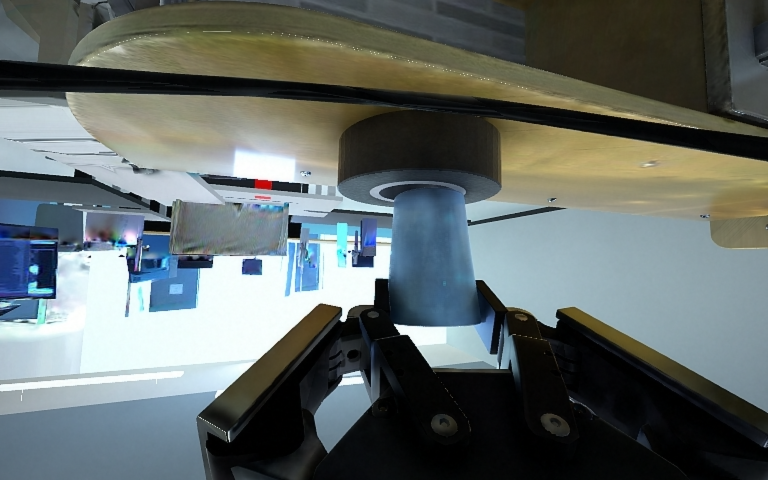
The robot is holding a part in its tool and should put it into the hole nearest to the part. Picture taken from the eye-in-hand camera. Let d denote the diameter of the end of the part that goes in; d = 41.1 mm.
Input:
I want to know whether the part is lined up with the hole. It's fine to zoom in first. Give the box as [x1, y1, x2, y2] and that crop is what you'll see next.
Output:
[320, 100, 550, 330]
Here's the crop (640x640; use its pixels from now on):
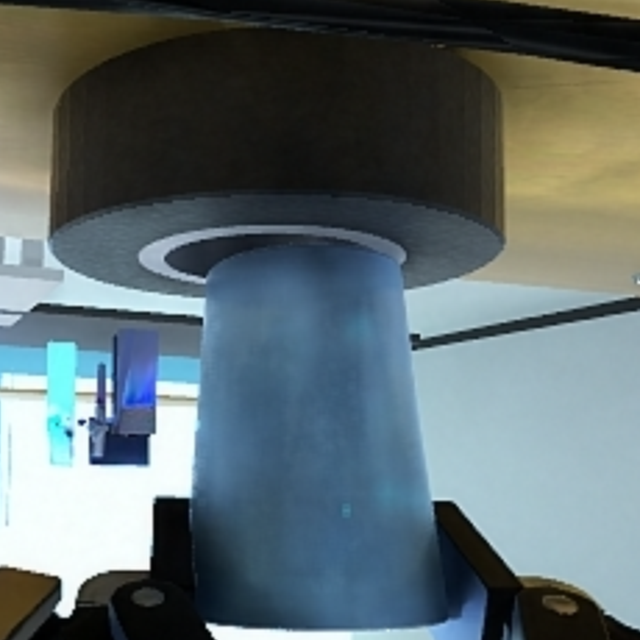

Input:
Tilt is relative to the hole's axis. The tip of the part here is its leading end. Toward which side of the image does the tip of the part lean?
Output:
Left

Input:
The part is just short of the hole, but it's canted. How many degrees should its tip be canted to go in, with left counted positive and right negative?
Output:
-2°

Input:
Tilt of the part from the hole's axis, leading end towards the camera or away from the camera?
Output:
away

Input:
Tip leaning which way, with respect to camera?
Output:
Away from the camera.

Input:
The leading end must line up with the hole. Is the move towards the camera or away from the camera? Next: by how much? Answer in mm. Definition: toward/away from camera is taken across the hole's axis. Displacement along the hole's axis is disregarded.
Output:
Unclear from this view: probably between 7.0 mm towards and 4.0 mm away. I'd look again from closer, or from another side.
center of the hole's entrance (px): (269, 261)
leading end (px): (302, 272)
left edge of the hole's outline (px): (164, 262)
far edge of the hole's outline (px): (271, 283)
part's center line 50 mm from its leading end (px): (308, 529)
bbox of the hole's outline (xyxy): [164, 233, 378, 283]
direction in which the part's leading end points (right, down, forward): [0.00, -0.99, 0.15]
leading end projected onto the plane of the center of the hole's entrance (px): (302, 263)
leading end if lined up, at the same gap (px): (269, 270)
